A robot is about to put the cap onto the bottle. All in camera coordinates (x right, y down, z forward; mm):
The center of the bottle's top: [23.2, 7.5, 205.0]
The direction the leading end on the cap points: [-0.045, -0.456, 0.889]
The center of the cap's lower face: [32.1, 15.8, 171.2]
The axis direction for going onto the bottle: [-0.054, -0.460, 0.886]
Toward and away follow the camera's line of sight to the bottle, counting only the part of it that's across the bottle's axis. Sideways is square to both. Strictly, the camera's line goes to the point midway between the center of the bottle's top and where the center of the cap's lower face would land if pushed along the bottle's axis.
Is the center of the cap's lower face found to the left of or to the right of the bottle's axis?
right

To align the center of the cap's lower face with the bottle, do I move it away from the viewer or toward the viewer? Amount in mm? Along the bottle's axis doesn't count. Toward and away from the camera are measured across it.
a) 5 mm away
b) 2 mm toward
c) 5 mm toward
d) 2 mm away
a

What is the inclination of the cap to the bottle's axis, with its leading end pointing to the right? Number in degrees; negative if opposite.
0

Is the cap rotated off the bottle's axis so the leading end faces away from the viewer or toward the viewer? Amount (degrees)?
0°
